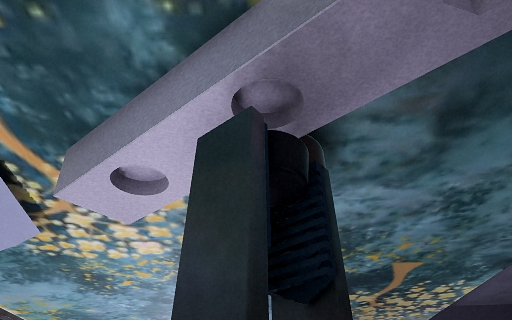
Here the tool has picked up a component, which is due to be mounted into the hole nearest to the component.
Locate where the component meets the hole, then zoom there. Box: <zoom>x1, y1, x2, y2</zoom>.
<zoom>190, 50, 340, 200</zoom>
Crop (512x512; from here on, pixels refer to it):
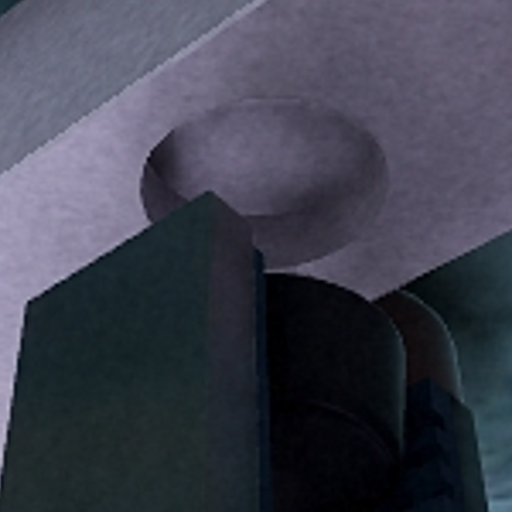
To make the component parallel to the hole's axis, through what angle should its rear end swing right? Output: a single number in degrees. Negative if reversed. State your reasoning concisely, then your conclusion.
Leading end at x=272, y=354
10 mm back along its center line: x=268, y=439
If it were straight, that would be at x=277, y=439
The difference has a component of 9.1 px left
At about 10.54 px/mm, that's 9.1 / 10.54 = 0.9 mm
Its rear end leans asin(0.9 / 10) = 5° that way, so its leading end points right
=> 5
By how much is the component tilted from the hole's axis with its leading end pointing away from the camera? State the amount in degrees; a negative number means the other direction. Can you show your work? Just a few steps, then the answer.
If it were straight, the component would be seen about 54° from end-on
It's seen about 54° from end-on
Its rear end leans 54 - 54 = 0°
=> 0
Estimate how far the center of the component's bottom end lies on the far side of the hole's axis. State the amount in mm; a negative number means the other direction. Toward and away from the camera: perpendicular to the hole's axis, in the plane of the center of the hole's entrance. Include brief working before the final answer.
Leading end at x=272, y=354, hole at x=264, y=190
Gap along the axis ≈ 20.1 mm
Pushed straight in, it lands at x=263, y=203
Its miss has a component of 12.8 px farther from the camera
Scale that way ≈ 6.35 px/mm
Offset = 12.8 / 6.35 = 2.0 mm
=> 2.0
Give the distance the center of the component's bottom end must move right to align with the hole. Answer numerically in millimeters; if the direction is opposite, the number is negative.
0.2
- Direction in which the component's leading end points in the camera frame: [0.06, -0.82, 0.58]
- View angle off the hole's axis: 47 deg
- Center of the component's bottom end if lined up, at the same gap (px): x=274, y=342
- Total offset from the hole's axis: 2.0 mm
